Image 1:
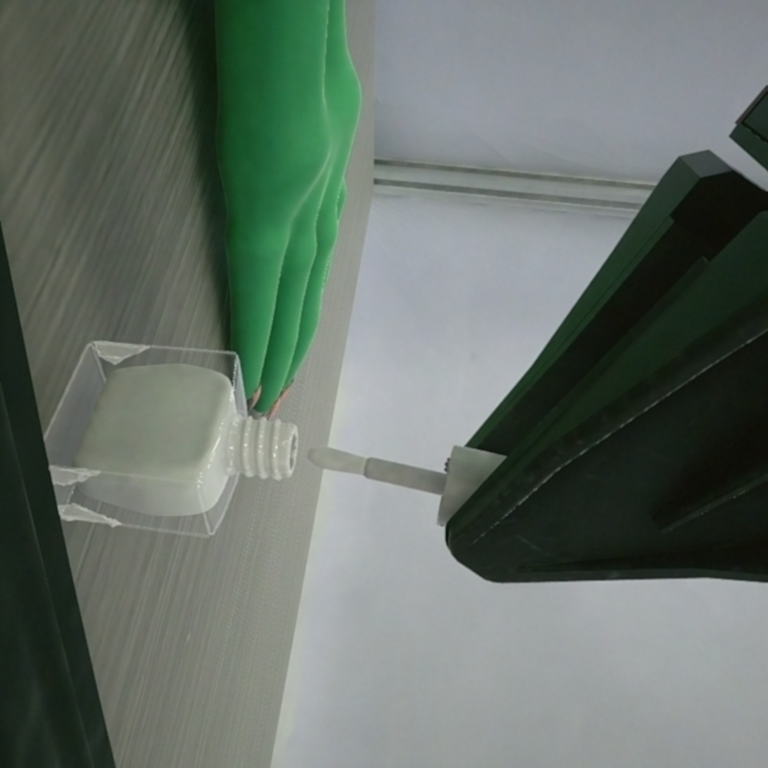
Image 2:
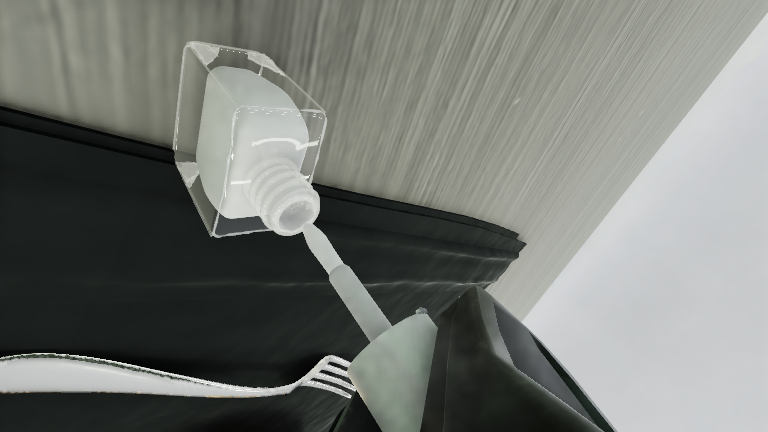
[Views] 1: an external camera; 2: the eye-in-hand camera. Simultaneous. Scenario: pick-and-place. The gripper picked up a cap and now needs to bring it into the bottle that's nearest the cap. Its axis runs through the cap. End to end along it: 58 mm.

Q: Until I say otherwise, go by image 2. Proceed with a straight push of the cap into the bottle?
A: No. Tilt the cap's rear end 6° nearer to the camera, pivoting on its leading end. Then push it straight in.

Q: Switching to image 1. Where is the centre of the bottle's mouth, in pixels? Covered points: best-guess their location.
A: (293, 451)

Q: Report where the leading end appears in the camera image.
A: (308, 453)

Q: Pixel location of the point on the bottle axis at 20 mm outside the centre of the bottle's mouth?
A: (395, 462)

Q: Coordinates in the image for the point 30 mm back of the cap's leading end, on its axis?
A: (459, 488)

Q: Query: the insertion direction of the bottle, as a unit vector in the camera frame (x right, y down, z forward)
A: [-0.99, -0.10, 0.05]

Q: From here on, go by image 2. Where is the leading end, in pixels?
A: (306, 225)

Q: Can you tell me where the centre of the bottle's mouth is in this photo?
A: (297, 216)

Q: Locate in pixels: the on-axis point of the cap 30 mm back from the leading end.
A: (398, 359)

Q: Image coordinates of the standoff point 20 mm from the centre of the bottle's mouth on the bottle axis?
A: (351, 291)

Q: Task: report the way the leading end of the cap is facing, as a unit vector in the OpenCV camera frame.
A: [-0.57, -0.69, 0.44]

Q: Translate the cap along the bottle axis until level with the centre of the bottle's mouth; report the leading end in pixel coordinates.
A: (299, 216)

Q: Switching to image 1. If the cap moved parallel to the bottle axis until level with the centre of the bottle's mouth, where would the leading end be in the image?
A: (293, 452)

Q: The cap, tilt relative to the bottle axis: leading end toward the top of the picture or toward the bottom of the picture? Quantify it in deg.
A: up, 7°
